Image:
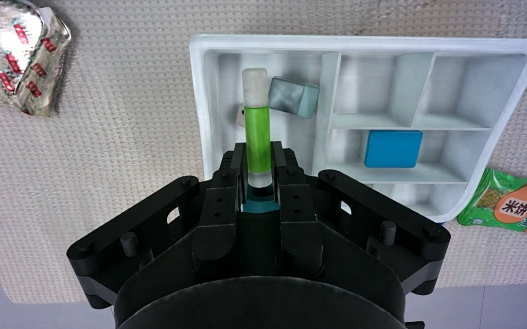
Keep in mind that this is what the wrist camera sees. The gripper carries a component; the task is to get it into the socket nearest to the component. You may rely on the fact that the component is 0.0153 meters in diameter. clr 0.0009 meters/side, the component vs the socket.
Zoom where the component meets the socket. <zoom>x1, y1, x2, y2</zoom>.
<zoom>180, 90, 320, 230</zoom>
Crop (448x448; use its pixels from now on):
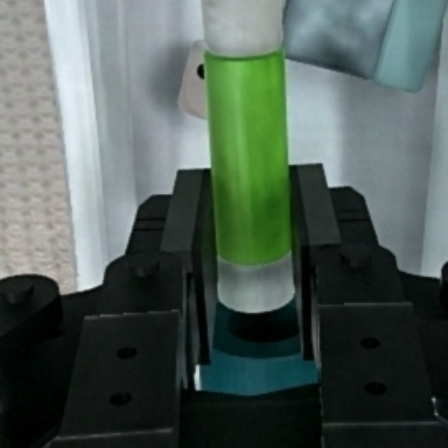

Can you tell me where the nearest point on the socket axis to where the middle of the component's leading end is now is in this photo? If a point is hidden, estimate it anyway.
[265, 286]

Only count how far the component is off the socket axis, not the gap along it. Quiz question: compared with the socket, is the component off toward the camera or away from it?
Toward it

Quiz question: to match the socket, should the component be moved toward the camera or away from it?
Away from it

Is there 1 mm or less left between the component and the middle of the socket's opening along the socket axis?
no

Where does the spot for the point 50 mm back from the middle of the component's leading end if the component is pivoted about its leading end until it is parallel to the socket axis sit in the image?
[244, 48]

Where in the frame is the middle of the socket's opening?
[266, 322]

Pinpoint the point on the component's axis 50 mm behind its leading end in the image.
[243, 48]

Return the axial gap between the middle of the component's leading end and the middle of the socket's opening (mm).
8.4 mm

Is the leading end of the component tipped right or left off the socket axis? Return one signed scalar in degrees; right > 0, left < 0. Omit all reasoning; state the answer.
0

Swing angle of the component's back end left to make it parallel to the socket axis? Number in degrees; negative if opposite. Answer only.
0

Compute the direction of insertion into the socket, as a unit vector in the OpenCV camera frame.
[0.04, 0.92, 0.40]

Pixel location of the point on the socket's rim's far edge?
[265, 303]

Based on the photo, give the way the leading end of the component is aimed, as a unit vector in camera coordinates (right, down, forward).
[0.04, 0.91, 0.41]

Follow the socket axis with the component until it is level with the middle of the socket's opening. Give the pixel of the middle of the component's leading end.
[258, 332]

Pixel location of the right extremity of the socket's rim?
[307, 320]
